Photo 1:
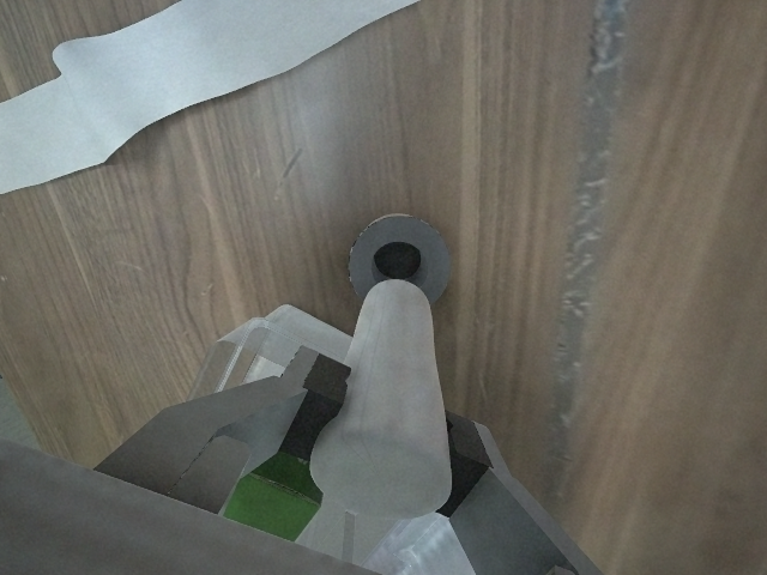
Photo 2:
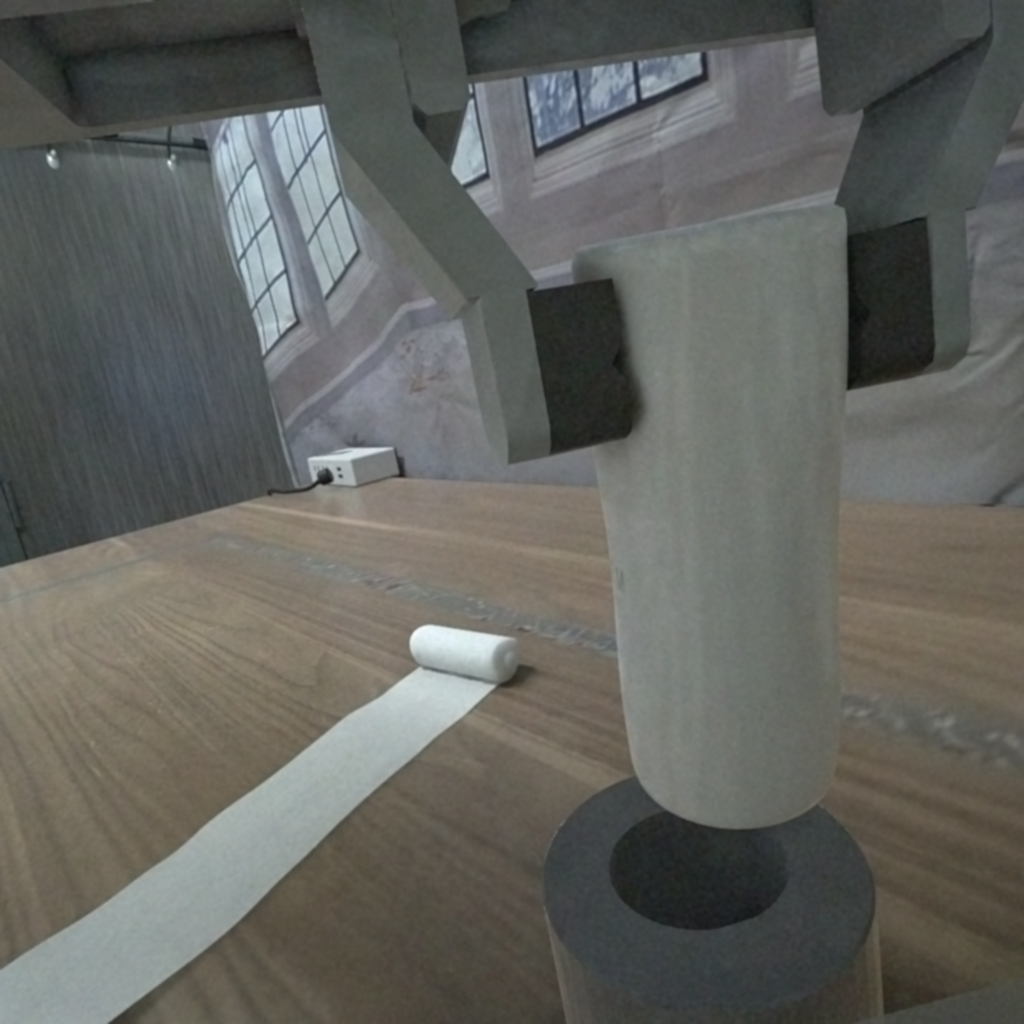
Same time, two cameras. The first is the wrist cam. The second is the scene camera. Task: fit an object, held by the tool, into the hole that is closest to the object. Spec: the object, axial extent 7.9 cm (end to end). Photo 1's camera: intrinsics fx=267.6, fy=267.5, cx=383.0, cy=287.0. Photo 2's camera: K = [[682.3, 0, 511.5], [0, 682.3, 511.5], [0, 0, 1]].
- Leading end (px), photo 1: [397, 306]
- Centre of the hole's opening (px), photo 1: [399, 268]
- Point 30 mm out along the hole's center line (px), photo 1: [402, 283]
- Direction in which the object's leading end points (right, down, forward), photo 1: [0.09, -0.41, 0.91]
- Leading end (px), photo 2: [731, 758]
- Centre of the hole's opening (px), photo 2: [696, 861]
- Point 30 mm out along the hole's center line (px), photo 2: [677, 715]
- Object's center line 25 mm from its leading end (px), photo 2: [723, 623]
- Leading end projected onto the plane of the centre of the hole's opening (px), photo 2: [747, 903]
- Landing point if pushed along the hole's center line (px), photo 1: [395, 289]
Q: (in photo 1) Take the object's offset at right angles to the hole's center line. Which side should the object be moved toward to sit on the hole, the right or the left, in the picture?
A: right
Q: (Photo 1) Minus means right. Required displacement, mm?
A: -4 mm
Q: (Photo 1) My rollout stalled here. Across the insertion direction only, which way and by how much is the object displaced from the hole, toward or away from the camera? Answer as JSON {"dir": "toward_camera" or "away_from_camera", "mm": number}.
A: {"dir": "away_from_camera", "mm": 12}
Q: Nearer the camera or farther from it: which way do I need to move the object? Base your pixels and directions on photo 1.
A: Nearer the camera.
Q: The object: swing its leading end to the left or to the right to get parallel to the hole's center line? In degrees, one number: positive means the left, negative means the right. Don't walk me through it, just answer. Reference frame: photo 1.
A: 6
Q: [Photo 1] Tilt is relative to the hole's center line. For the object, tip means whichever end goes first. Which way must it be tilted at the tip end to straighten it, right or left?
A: left
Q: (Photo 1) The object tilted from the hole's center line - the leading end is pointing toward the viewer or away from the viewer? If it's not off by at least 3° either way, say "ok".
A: Toward
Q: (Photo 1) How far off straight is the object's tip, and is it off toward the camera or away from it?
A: 6°, toward the camera
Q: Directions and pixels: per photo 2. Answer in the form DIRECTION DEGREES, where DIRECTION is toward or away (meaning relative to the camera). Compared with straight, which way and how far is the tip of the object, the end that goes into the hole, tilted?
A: away 8
